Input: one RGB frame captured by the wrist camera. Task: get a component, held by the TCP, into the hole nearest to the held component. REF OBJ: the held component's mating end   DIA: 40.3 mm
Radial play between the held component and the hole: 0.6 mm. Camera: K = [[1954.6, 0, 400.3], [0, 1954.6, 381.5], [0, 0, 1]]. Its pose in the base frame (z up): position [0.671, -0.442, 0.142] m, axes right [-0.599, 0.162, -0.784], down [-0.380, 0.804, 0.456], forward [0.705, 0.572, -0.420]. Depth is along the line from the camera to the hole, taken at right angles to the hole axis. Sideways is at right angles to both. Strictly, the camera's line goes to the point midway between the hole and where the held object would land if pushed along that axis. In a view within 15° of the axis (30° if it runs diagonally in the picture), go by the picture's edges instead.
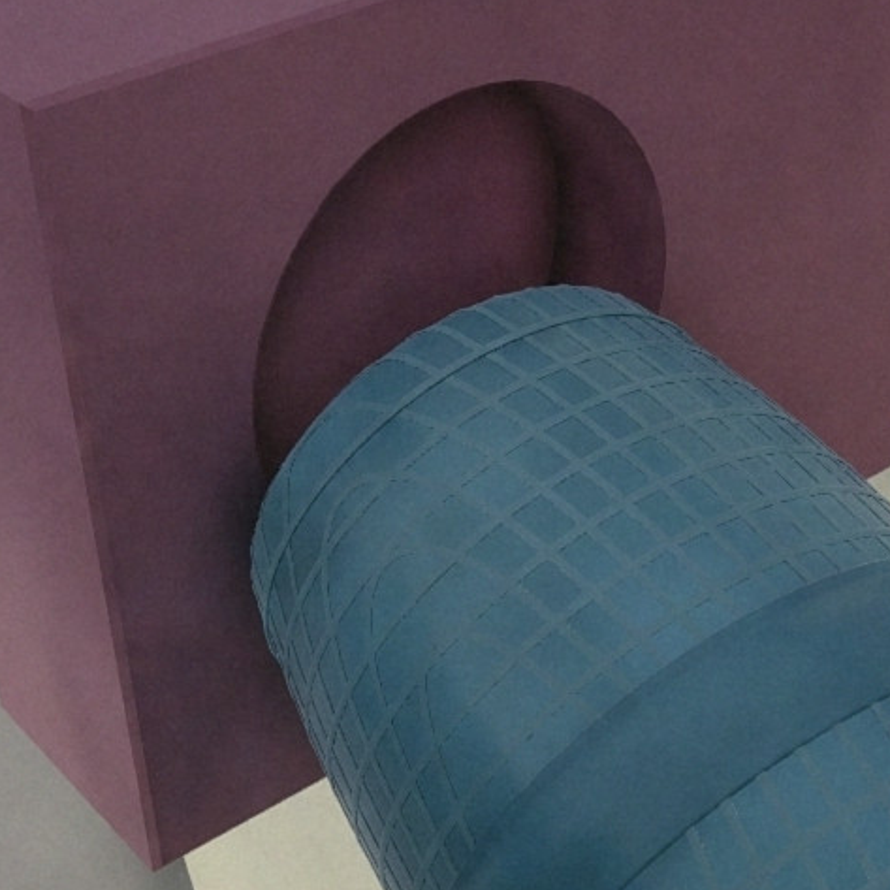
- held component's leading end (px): (445, 450)
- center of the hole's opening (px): (473, 336)
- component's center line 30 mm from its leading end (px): (680, 752)
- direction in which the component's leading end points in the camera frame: [-0.51, -0.65, 0.56]
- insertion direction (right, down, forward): [-0.60, -0.38, 0.70]
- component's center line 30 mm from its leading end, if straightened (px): (730, 638)
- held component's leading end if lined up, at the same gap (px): (525, 366)
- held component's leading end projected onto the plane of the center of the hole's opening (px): (395, 417)

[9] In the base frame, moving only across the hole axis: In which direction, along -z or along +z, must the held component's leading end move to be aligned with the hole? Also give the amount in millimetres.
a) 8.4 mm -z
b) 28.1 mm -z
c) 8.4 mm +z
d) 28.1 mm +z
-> a

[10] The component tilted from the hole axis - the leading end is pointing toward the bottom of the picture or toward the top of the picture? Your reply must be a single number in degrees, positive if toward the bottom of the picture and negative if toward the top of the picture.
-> -16.3

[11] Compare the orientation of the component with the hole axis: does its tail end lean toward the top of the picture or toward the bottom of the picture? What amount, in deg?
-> down, 16.3°

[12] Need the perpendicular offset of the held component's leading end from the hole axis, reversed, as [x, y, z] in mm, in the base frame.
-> [0.0, -3.1, -8.4]

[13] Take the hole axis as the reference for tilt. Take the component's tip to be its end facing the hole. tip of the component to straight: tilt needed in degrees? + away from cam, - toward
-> +9.2°

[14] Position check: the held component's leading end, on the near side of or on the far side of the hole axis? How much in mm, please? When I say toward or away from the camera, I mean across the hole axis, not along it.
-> near side, 2.6 mm

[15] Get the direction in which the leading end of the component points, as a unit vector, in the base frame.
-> [0.95, -0.29, -0.13]

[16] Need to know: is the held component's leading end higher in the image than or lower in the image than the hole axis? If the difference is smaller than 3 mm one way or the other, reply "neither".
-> lower

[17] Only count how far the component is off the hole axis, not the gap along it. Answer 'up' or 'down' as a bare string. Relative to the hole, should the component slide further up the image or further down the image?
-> up
